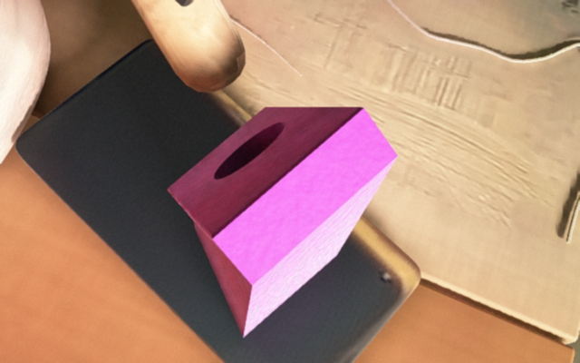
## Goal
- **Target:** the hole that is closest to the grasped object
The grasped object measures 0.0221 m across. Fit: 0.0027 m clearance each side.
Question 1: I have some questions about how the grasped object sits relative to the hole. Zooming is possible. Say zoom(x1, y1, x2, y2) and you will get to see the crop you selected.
zoom(120, 0, 390, 270)
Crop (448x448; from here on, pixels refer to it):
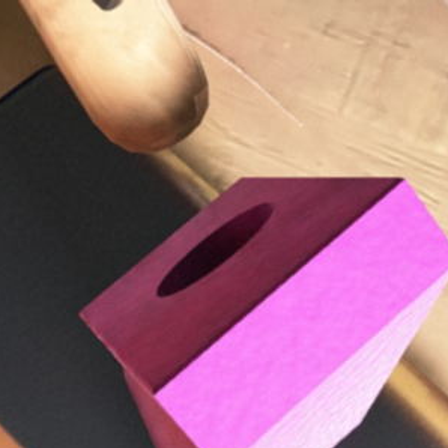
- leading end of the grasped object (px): [177, 140]
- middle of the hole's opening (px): [214, 248]
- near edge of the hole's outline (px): [223, 262]
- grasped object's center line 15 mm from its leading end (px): [133, 67]
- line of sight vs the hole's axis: 78°
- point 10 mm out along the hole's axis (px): [181, 207]
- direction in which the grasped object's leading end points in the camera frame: [0.49, 0.81, 0.33]
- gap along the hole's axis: 20.0 mm
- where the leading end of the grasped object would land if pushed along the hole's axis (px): [242, 224]
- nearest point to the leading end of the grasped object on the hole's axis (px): [147, 164]
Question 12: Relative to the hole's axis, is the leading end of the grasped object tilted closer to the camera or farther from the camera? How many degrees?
3° farther
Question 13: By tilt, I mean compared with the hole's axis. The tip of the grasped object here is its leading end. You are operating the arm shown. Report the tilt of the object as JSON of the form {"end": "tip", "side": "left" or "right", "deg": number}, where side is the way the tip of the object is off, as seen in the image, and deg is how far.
{"end": "tip", "side": "left", "deg": 6}
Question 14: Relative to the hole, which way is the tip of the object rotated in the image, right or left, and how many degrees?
Left, 6 degrees
